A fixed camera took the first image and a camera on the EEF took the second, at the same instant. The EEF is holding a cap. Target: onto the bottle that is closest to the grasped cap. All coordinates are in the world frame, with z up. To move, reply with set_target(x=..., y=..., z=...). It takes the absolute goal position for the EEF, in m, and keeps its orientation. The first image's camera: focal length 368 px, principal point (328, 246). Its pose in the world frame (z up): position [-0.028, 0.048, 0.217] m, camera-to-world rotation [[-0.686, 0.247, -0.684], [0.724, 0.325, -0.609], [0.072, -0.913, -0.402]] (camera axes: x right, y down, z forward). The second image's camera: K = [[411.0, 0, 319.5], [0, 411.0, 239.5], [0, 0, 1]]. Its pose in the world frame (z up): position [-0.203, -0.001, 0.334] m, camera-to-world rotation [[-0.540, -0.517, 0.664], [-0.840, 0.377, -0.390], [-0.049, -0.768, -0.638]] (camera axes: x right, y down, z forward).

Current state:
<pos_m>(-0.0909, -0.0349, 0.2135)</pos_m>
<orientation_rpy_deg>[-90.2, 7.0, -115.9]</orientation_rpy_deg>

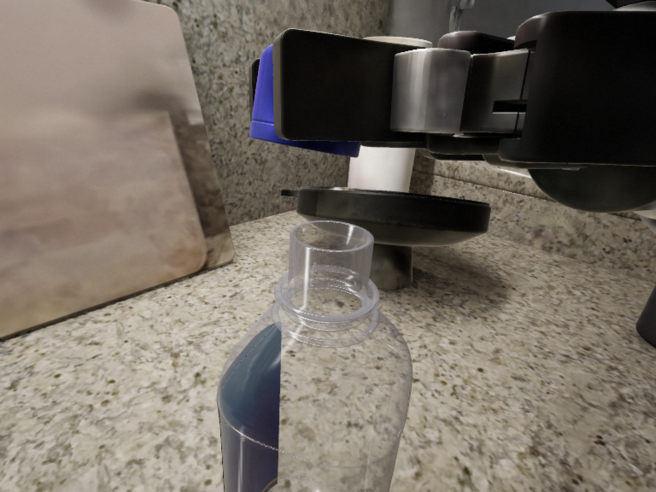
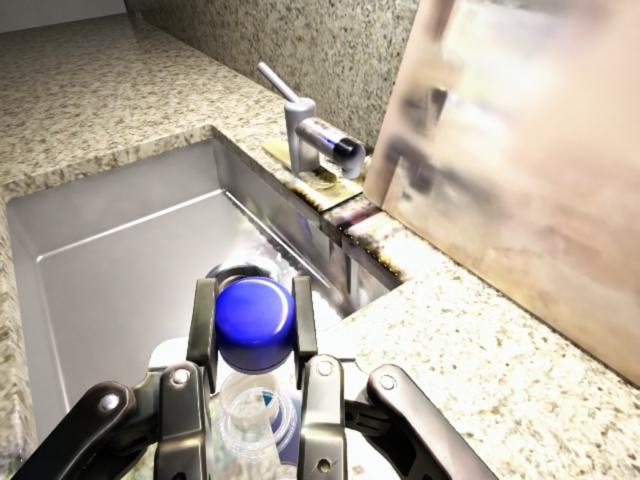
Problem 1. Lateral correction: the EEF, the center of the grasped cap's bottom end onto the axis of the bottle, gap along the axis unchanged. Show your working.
Now at (-0.0909, -0.0349, 0.2135)
Move by (-0.0037, 0.0097, 0.0000)
x: -0.0909 - 0.0037 = -0.0946
y: -0.0349 + 0.0097 = -0.0252
z: 0.2135 + 0.0000 = 0.2135
Answer: set_target(x=-0.0946, y=-0.0252, z=0.2135)

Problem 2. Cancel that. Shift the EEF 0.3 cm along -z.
set_target(x=-0.0909, y=-0.0349, z=0.2105)

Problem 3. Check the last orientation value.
[-90.2, 7.0, -115.9]
